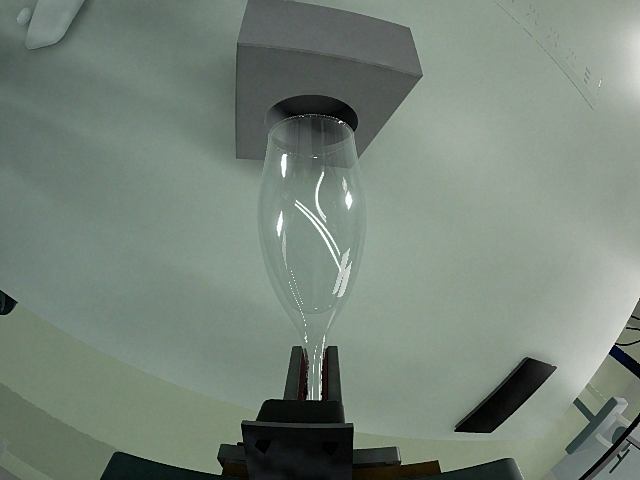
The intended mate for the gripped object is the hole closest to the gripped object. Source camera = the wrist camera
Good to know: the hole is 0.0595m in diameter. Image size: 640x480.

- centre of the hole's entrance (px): (311, 124)
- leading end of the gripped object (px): (311, 136)
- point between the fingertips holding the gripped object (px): (315, 358)
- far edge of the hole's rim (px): (311, 147)
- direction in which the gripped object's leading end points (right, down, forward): [-0.01, -0.98, 0.18]
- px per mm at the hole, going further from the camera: 0.9
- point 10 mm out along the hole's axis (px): (311, 137)
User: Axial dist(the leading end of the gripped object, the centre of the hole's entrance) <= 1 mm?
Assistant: no
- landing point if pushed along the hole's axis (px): (311, 112)
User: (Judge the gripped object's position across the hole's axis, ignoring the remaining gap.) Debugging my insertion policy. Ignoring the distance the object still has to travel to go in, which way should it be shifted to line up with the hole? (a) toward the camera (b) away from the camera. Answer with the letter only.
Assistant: b
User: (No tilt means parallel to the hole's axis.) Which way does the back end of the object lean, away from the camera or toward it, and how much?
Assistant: Away from the camera, 3 degrees.
